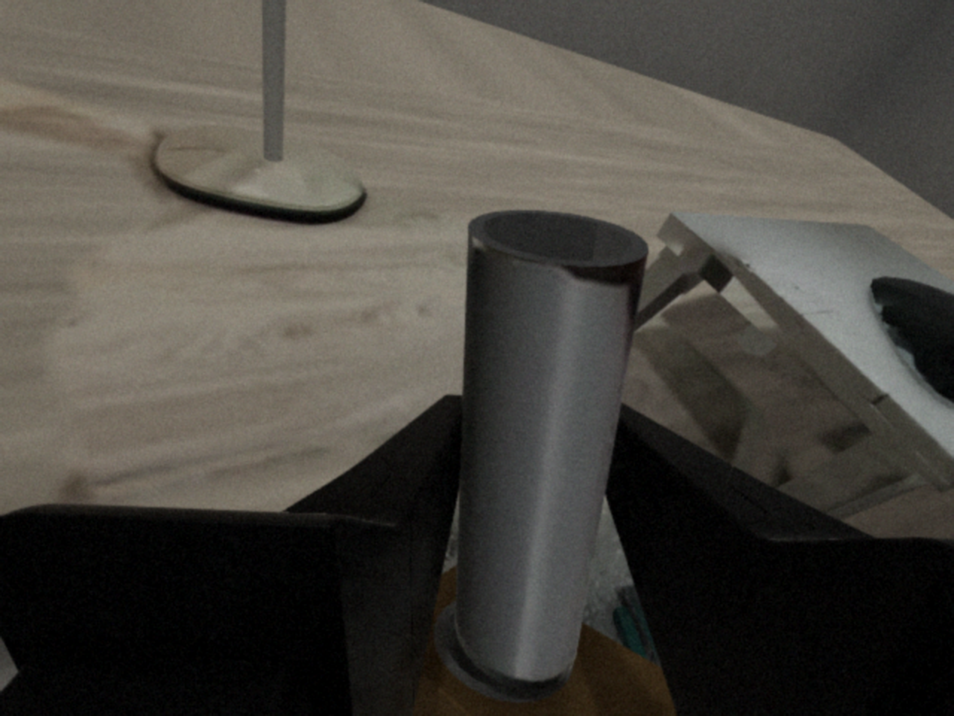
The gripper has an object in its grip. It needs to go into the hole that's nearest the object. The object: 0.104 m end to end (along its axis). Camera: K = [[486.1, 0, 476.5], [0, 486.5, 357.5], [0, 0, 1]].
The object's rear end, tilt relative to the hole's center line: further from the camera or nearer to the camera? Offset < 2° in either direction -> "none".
nearer
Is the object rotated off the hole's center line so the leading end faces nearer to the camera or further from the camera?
further
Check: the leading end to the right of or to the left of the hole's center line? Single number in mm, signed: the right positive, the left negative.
3
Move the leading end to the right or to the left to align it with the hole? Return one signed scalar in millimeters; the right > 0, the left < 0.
-3
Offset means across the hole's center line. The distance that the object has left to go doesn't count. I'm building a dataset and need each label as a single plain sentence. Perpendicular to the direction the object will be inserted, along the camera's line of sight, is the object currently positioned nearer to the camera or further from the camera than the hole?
It is positioned nearer to the camera.
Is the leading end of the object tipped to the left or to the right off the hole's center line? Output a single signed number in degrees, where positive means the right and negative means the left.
-1
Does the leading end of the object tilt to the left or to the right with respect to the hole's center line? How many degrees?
left, 1°
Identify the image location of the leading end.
(513, 631)
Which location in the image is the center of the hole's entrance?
(501, 640)
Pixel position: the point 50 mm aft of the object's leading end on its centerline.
(529, 472)
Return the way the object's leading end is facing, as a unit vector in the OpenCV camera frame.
[-0.04, 0.92, 0.39]
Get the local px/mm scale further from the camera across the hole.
2.8
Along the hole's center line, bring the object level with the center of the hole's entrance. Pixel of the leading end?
(511, 657)
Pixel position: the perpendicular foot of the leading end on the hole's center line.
(502, 616)
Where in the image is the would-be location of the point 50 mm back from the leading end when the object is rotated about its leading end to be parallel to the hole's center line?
(526, 450)
